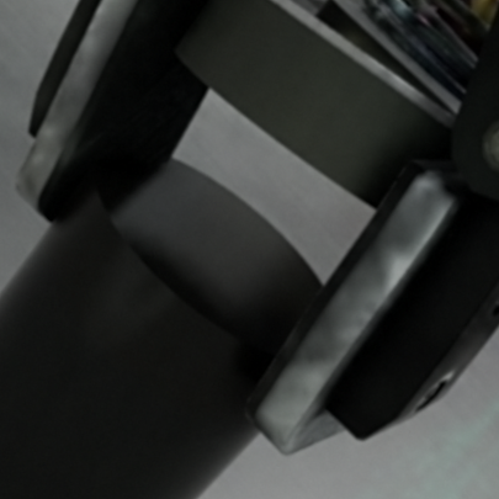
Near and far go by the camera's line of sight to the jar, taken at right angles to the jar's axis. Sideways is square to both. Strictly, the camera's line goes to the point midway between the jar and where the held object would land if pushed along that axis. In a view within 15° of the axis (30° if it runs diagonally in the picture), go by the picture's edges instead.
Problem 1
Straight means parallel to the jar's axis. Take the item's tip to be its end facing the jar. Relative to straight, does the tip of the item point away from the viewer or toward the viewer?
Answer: toward
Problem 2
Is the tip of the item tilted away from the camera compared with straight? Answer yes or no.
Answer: no
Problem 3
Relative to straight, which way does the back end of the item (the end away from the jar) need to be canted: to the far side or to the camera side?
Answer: Camera side
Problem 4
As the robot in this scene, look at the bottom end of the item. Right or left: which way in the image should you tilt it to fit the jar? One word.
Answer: left
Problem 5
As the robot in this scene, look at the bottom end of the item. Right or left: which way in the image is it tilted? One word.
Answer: right
